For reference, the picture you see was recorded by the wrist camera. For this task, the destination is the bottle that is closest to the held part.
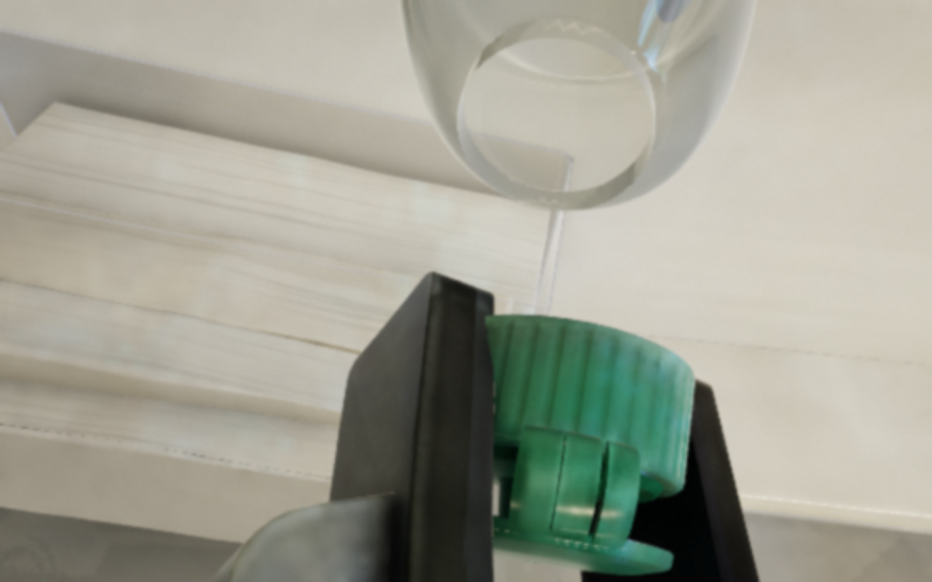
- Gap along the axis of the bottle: 25.4 mm
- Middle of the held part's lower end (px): [563, 364]
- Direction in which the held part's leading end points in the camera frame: [0.16, -0.93, 0.34]
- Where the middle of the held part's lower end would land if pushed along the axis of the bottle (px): [578, 221]
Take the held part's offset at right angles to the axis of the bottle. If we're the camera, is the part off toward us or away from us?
away from us
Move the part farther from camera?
No
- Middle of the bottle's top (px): [557, 114]
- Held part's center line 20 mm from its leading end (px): [535, 542]
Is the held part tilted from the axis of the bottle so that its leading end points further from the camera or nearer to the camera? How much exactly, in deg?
Nearer, 20°
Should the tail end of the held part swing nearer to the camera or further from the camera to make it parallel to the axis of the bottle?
Nearer
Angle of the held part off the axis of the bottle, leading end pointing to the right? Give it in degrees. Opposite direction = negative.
+2
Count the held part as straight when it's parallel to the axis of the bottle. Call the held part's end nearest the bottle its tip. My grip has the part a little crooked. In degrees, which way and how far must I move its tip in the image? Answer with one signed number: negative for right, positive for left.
2°
